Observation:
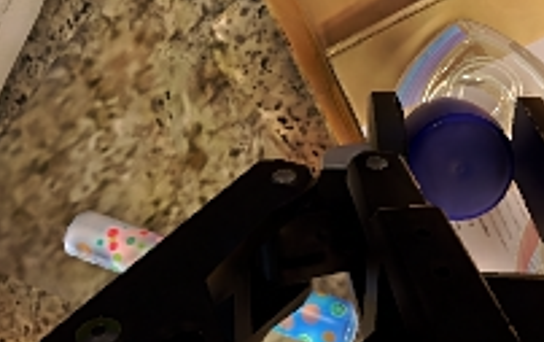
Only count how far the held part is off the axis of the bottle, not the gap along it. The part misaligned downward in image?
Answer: Yes
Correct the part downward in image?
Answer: No
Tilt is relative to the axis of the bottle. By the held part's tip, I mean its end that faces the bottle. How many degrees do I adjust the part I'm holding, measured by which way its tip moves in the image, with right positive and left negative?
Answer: 14°
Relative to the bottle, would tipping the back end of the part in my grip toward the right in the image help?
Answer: No
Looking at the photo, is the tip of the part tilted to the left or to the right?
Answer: To the left.
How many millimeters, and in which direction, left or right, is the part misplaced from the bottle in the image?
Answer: 5 mm, left
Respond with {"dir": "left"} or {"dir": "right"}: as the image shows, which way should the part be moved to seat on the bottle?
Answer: {"dir": "right"}
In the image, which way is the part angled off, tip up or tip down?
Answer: Tip up
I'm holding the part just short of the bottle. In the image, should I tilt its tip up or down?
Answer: Down
